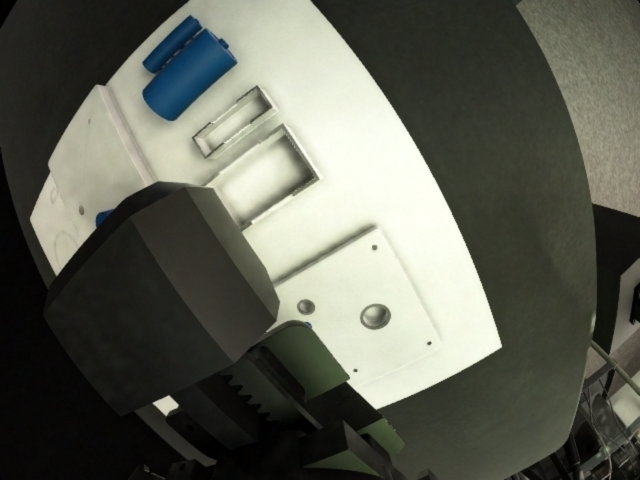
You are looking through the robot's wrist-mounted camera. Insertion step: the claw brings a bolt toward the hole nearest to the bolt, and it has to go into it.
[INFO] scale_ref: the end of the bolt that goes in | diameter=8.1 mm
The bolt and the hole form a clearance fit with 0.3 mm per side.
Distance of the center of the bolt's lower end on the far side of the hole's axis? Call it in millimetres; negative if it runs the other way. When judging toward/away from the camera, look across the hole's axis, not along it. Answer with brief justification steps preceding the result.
Leading end at [305, 326], hole at [306, 307]
Gap along the axis ≈ 15.4 mm
Pushed straight in, it lands at [308, 314]
Its miss has a component of 6.5 px further from the camera
Scale that way ≈ 1.2 px/mm
Offset = 6.5 / 1.2 = 5.4 mm
=> 5.4
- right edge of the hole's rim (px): [312, 308]
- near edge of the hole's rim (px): [307, 301]
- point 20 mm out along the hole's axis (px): [302, 322]
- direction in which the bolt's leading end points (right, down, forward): [0.11, -0.27, 0.96]
